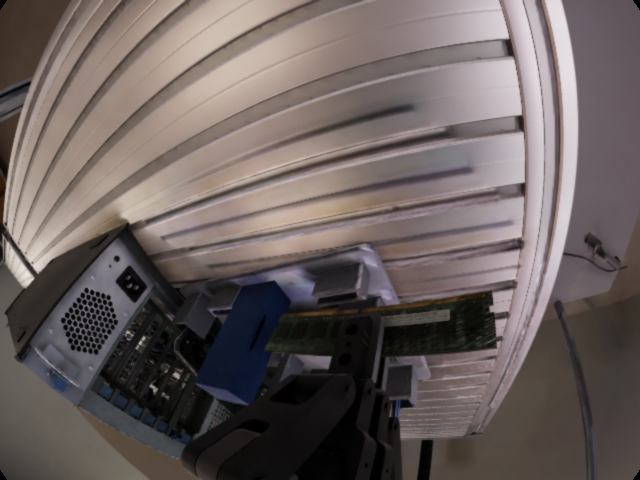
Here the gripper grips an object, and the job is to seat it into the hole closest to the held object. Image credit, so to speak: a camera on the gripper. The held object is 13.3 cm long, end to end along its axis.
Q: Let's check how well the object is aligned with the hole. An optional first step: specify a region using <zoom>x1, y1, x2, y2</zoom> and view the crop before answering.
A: <zoom>140, 160, 430, 450</zoom>
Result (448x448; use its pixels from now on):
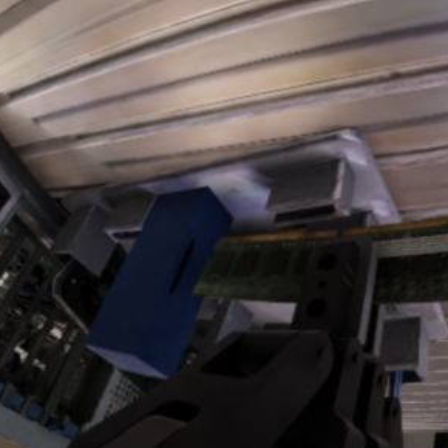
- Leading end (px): (206, 265)
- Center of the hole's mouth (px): (182, 265)
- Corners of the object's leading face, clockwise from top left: (219, 237), (221, 239), (193, 296), (191, 294)
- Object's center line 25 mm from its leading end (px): (251, 266)
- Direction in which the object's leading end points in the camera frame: [-0.81, 0.21, 0.55]
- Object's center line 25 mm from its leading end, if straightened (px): (255, 262)
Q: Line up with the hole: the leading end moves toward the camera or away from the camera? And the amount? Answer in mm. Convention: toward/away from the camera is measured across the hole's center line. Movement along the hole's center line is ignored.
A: 0.1 mm away
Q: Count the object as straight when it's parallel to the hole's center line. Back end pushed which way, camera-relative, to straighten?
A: Away from the camera.
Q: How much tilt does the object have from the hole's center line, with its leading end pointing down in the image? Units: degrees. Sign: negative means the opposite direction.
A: -3
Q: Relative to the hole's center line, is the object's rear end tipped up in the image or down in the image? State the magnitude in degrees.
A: 3° down
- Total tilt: 8°
